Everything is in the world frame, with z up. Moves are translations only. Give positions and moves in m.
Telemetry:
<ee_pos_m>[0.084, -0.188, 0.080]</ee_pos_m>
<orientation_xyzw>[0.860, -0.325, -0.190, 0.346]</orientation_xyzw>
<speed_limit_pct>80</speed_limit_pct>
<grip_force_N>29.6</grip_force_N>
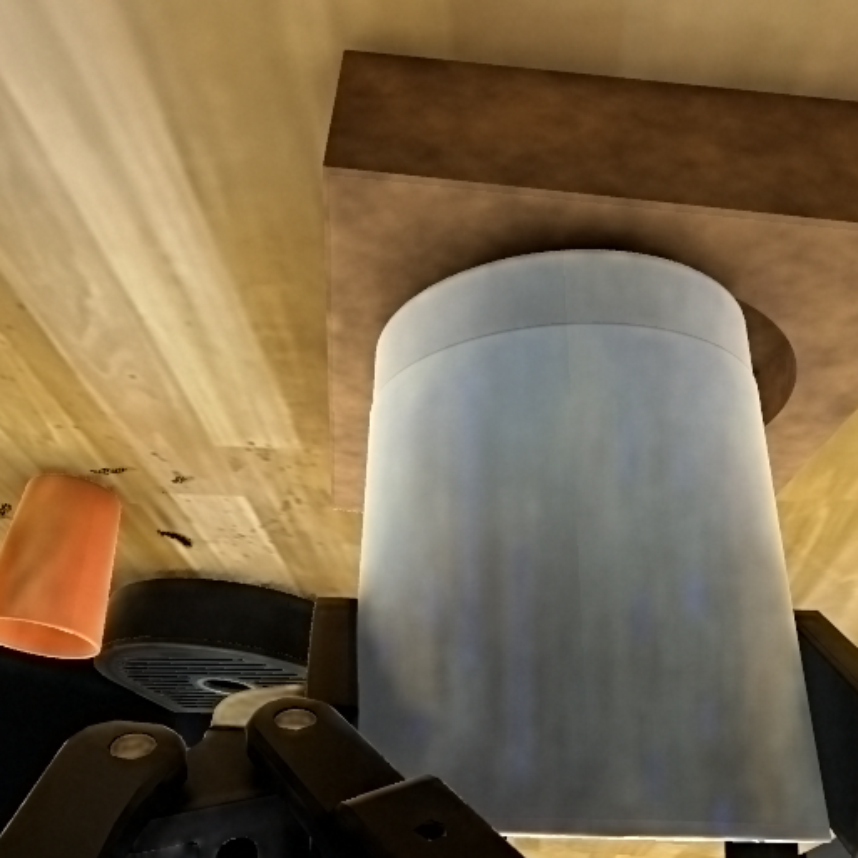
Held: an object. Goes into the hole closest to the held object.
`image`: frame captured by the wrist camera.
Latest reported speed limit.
80%

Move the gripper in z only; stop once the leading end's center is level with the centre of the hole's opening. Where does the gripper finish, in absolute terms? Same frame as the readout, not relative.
[0.084, -0.188, 0.075]

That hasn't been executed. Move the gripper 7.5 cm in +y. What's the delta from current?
[0.000, 0.075, 0.000]
